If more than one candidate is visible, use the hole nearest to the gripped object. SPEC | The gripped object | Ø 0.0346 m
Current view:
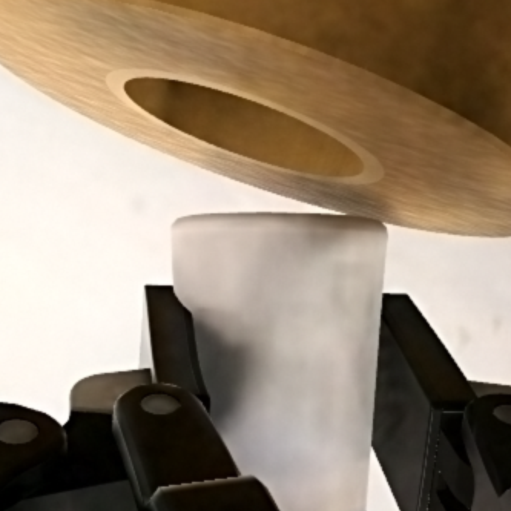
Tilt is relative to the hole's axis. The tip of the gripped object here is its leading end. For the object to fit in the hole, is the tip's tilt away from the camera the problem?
No
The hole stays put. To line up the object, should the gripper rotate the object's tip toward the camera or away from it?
Rotate the tip 4° away from the camera.
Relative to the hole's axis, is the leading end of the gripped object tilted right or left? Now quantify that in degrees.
19 degrees left
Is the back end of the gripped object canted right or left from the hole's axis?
Right
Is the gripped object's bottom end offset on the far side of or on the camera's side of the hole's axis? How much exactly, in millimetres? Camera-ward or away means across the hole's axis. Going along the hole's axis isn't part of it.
23.0 mm to the far side
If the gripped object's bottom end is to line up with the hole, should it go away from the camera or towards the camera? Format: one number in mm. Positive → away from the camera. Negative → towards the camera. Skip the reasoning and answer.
-23.0
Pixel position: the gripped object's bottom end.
[276, 218]
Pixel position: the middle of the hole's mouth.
[241, 129]
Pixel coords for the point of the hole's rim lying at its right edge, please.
[362, 172]
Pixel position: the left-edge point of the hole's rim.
[123, 89]
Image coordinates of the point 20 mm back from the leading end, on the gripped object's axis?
[274, 342]
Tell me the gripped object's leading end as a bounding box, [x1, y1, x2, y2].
[171, 211, 386, 224]
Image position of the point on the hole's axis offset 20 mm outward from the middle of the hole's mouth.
[191, 261]
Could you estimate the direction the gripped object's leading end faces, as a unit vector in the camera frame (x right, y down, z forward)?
[0.02, -1.00, 0.04]
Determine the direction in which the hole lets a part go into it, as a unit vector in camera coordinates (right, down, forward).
[0.36, -0.93, 0.05]
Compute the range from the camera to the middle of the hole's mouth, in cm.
14.3 cm
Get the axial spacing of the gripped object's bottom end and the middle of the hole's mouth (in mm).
6.8
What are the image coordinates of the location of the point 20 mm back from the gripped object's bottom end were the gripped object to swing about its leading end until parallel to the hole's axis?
[233, 333]
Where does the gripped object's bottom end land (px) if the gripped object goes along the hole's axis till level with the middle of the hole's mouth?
[291, 179]
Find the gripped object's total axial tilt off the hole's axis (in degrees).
20
